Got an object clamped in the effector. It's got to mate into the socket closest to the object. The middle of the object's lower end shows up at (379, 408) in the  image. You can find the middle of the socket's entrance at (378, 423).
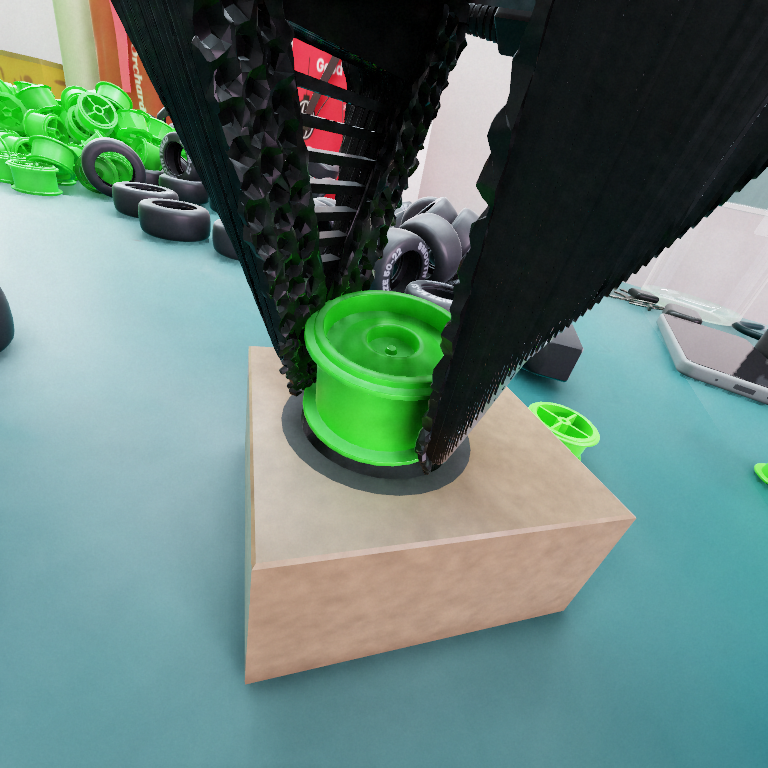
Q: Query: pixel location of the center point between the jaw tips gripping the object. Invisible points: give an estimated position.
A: (372, 409)
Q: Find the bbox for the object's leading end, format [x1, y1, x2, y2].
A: [304, 362, 452, 470]
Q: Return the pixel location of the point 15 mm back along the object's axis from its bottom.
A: (389, 357)
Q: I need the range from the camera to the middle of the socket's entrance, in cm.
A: 9.3 cm
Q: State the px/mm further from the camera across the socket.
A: 2.5
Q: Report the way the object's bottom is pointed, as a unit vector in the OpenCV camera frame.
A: [-0.15, 0.74, 0.65]
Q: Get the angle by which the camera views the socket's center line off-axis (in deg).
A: 54
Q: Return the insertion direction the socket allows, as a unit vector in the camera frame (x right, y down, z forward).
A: [-0.21, 0.84, 0.50]
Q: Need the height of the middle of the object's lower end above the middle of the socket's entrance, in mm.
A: 4
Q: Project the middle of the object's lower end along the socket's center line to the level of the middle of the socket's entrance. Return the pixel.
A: (375, 424)
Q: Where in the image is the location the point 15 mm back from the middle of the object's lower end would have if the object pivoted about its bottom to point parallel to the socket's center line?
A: (393, 350)
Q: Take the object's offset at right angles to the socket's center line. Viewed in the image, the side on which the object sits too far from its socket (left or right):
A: Left
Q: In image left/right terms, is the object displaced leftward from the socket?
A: Yes
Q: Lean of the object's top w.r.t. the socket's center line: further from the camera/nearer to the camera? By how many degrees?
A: 11° nearer
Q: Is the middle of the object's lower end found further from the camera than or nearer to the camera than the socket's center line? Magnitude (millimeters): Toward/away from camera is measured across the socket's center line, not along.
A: 1 mm nearer
